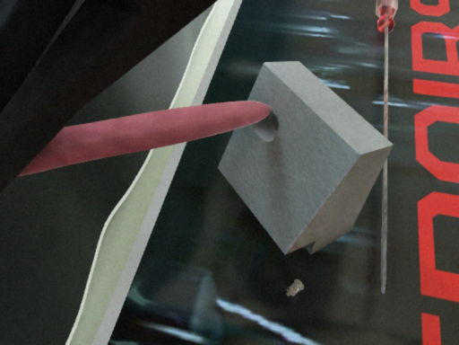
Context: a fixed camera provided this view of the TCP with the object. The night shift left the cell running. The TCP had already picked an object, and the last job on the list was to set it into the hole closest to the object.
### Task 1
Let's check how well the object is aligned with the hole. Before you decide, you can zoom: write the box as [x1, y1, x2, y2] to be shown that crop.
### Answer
[190, 50, 320, 180]
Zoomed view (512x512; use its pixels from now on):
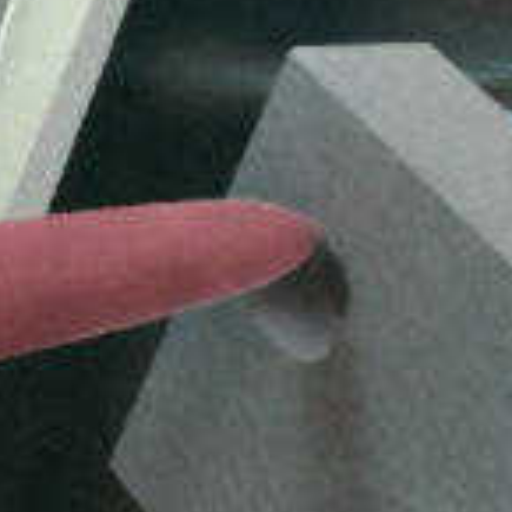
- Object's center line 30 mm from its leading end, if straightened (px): [61, 265]
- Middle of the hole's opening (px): [296, 290]
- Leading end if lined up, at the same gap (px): [286, 292]
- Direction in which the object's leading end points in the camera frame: [0.79, -0.23, 0.57]
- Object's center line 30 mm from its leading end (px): [56, 280]
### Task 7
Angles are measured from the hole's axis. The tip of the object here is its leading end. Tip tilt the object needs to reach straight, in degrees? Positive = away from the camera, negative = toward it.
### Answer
+2°
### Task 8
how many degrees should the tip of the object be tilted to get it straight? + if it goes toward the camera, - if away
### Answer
-2°
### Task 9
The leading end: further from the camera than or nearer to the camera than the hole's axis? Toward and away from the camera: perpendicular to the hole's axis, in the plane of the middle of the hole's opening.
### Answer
Nearer
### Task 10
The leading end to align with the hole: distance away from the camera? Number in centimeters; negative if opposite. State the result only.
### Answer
0.4
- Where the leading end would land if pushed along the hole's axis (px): [319, 230]
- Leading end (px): [309, 231]
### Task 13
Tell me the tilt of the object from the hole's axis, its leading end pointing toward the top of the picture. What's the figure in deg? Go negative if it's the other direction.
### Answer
2
